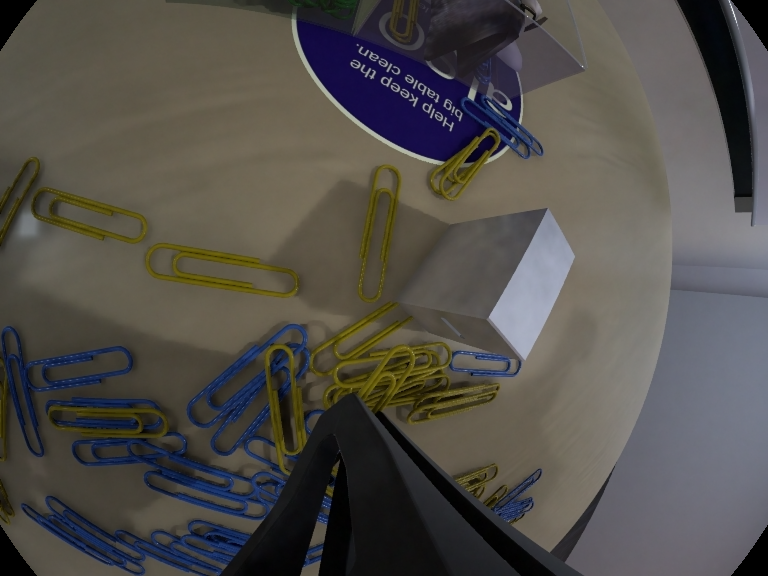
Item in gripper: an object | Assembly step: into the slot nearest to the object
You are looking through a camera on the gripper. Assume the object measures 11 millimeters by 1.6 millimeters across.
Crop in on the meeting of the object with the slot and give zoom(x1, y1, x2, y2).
zoom(310, 260, 520, 470)
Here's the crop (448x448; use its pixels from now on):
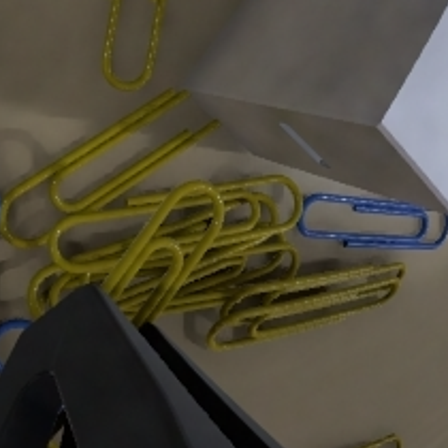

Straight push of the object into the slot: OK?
No. Roll the object 5 degrees counterclockwise, as seen from its back end. Move the object 8 mm right and 1 mm farther from the camera. Then push it straight in.
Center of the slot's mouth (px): (305, 146)
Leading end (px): (213, 186)
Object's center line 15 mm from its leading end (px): (151, 272)
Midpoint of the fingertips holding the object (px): (90, 329)
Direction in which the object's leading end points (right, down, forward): [0.59, -0.77, 0.25]
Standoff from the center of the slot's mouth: 13 mm
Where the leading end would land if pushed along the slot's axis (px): (263, 116)
